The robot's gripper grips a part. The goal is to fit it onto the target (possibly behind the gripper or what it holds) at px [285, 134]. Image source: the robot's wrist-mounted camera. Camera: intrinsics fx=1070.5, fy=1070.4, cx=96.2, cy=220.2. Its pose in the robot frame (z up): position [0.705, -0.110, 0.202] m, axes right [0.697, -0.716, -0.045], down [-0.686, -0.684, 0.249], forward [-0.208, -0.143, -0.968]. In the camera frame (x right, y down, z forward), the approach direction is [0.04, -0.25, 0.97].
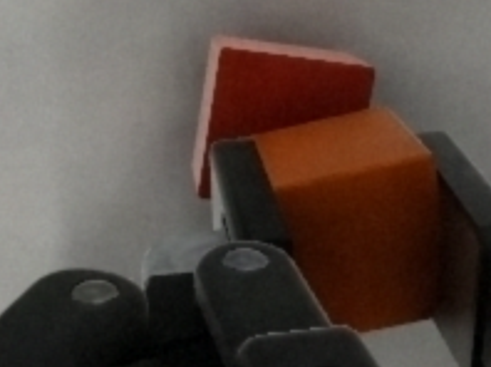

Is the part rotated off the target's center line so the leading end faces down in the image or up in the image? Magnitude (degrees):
Up, 7°

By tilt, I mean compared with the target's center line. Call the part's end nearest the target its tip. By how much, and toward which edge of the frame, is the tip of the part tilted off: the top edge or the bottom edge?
7° toward the top edge

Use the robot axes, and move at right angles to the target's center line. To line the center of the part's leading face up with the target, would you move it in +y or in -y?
+y

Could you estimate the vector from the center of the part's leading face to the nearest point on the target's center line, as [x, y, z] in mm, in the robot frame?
[2.7, 10.5, 0.0]

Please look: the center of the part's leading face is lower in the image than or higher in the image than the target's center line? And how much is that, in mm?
Lower, 9.2 mm

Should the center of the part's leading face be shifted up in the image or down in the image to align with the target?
Up

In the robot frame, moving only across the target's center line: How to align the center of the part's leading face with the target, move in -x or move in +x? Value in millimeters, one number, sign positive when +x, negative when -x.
2.7

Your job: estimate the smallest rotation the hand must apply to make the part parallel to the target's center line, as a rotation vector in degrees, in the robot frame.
[-7, 3, 0]

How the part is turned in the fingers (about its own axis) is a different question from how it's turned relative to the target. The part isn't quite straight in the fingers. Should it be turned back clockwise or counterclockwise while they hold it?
It should be turned back clockwise, 11 degrees.

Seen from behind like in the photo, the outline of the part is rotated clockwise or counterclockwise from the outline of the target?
counterclockwise

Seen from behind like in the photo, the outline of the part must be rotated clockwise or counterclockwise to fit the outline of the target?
clockwise

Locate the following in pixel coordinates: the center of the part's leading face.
[320, 194]

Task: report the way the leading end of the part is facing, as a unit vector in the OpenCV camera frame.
[0.00, -0.37, 0.93]

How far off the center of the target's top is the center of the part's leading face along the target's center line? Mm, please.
Unclear when looking along the axis: about 0 to 9 mm. A side view would help.

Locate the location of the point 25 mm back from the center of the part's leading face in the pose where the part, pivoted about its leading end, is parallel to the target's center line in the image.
[348, 234]

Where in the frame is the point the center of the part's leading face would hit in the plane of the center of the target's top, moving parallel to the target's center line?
[317, 189]
